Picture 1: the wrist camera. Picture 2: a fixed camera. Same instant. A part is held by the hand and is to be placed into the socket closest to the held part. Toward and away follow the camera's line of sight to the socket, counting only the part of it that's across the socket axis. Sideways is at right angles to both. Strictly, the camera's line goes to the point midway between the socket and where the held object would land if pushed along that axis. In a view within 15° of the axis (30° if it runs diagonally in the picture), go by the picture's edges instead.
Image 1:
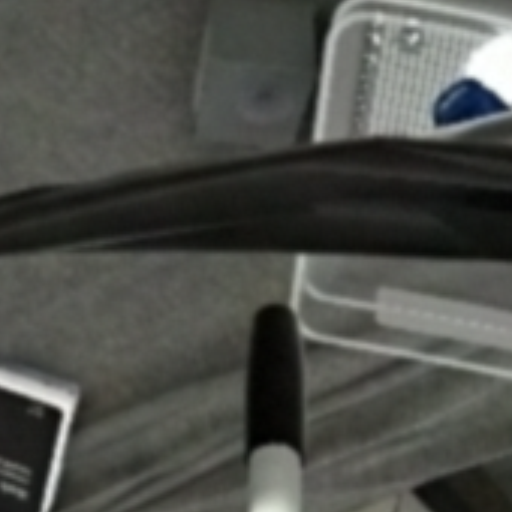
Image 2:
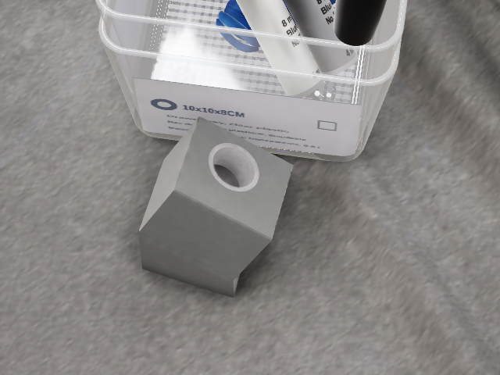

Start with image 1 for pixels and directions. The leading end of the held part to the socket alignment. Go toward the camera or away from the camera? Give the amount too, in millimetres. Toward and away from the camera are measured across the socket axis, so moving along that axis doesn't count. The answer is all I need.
Toward, 2.3 mm
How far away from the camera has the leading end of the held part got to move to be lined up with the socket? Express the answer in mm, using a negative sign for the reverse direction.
-2.3
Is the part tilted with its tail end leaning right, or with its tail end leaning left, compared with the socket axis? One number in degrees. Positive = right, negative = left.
-1
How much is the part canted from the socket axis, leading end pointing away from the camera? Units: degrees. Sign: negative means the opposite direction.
+20
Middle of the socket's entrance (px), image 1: (263, 105)
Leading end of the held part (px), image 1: (275, 319)
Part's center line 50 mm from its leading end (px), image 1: (274, 455)
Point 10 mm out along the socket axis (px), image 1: (263, 127)
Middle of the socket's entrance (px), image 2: (233, 167)
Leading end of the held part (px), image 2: (353, 31)
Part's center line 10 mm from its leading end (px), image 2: (358, 11)
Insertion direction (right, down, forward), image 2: [-0.44, 0.49, 0.75]
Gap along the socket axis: 80.6 mm
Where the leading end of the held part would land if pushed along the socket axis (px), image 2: (240, 162)
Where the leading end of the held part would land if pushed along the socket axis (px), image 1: (272, 110)
